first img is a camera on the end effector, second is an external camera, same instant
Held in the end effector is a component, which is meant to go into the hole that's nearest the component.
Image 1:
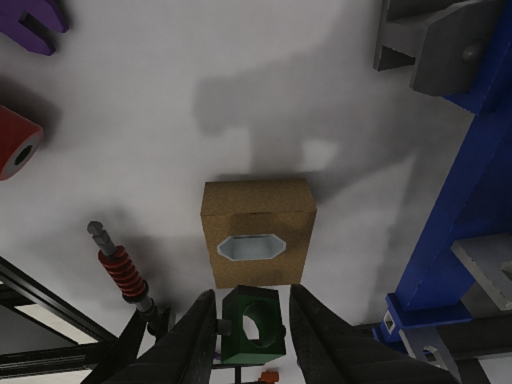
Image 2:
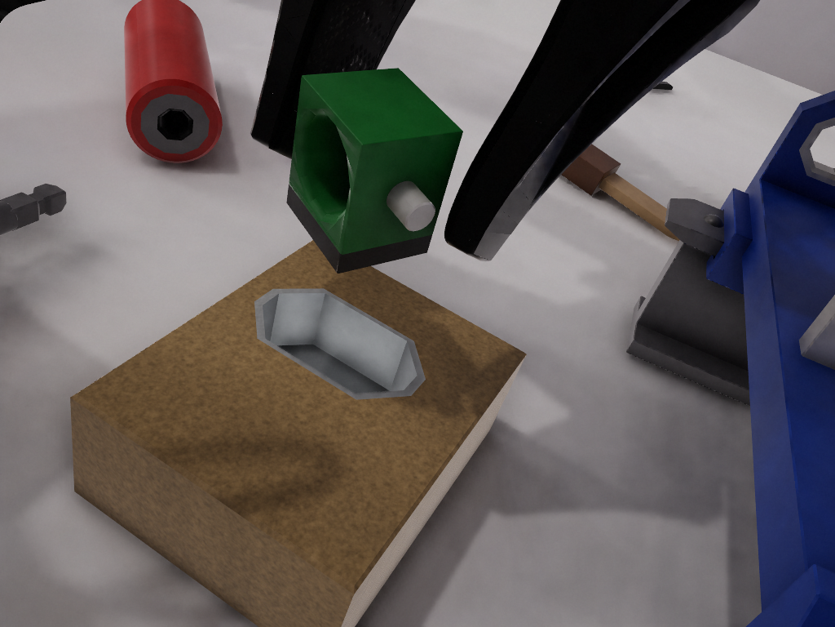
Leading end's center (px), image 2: (356,228)
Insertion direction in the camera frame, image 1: [-0.06, -0.65, 0.76]
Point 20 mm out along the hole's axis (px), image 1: (253,278)
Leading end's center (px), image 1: (249,294)
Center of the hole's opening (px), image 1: (251,248)
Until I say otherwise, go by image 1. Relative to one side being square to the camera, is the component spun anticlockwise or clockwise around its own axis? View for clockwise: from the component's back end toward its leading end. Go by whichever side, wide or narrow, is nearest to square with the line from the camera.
Clockwise
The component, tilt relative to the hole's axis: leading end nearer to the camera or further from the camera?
Nearer
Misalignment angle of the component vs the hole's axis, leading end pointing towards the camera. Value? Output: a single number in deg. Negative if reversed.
+5
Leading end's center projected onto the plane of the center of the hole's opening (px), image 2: (329,334)
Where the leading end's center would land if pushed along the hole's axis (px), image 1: (247,248)
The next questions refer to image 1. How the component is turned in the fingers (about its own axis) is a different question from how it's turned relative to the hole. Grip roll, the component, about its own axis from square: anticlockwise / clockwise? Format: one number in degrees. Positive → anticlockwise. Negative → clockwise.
-27
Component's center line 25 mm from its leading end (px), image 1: (252,352)
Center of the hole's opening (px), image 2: (338,339)
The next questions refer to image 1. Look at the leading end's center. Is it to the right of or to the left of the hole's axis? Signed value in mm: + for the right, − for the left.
-2.4
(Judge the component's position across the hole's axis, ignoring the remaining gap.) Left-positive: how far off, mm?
2.4 mm
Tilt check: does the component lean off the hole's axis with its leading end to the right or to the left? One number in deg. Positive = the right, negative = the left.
0
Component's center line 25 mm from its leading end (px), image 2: (379,115)
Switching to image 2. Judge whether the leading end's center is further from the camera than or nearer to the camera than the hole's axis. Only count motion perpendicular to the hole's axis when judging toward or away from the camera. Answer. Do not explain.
Further
